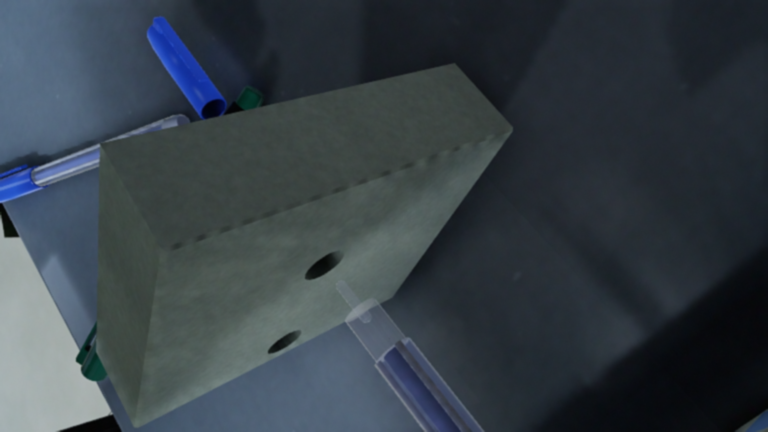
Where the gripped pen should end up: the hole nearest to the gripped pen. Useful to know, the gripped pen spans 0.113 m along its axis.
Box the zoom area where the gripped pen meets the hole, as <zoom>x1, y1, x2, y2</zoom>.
<zoom>260, 170, 490, 400</zoom>
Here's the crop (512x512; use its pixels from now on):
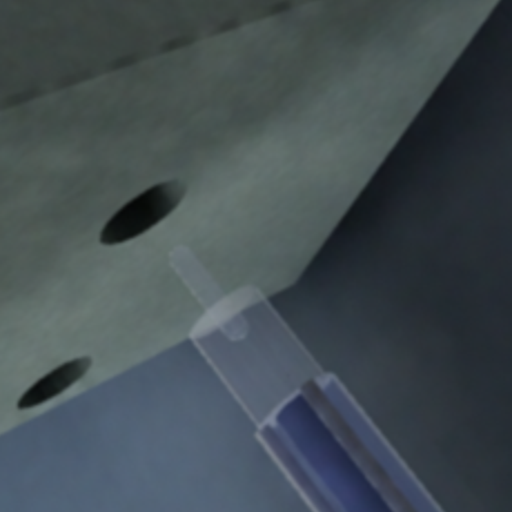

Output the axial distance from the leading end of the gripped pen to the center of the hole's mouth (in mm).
6.9 mm

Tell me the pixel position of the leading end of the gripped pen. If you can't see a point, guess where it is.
(174, 248)

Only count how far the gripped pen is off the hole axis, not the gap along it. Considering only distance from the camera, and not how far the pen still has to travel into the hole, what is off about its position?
It is too close to the camera

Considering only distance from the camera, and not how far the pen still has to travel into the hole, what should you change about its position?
Move it farther from the camera

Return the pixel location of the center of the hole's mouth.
(144, 212)

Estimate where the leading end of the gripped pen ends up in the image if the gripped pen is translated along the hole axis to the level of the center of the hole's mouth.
(135, 192)

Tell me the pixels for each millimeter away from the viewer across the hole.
3.3

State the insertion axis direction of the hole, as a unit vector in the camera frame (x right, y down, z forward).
[-0.57, -0.75, 0.33]

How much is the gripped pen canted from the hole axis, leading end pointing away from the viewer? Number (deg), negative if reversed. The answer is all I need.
1

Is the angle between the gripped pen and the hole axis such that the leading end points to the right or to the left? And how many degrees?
left, 3°
